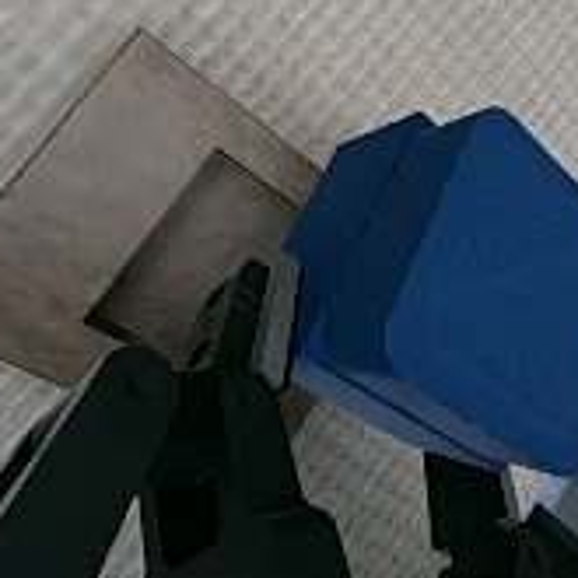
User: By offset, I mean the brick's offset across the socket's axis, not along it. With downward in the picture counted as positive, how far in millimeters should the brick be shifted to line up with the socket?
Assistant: +2.4 mm
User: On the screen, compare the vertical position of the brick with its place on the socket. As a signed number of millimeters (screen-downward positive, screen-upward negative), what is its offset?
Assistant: -2.4 mm
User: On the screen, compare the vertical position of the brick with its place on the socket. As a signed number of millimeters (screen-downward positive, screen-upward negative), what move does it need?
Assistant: +2.4 mm
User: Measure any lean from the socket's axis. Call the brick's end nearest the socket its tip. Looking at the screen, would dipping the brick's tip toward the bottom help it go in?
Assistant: No
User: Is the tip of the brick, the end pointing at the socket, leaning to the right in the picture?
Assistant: No
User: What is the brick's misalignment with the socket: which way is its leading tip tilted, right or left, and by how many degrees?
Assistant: Left, 11 degrees
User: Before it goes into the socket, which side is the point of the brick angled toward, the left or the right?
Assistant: It's angled toward the left.
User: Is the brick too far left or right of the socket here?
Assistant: right
